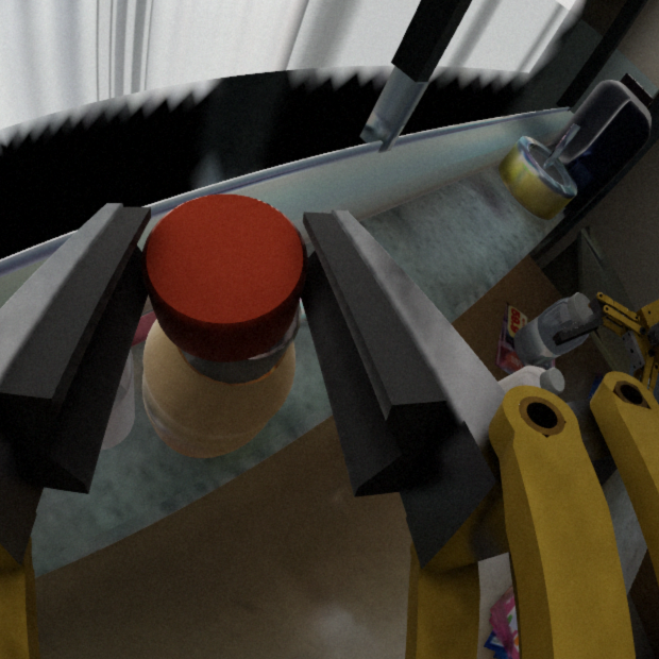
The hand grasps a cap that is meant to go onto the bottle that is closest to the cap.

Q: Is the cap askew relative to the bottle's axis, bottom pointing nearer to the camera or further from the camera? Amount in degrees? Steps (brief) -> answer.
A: If it were straight, the cap would be seen about 32° from end-on
It's seen about 29° from end-on
Its top leans 32 - 29 = 3° nearer to the camera, so its bottom points further from the camera
Answer: further, 3°

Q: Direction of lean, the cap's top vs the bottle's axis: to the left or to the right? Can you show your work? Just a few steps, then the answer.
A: Bottom at (225, 293)
20 mm back along its center line: (224, 251)
If it were straight, that would be at (239, 251)
The difference has a component of 13.4 px to the left
At about 4.26 px/mm, that's 13.4 / 4.26 = 3.1 mm
Its top leans asin(3.1 / 20) = 9° that way, so its bottom points to the right
Answer: left
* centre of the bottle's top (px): (242, 304)
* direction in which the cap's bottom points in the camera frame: [-0.05, 0.52, 0.85]
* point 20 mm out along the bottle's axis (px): (257, 266)
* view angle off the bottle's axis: 31°
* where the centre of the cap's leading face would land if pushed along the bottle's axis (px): (222, 302)
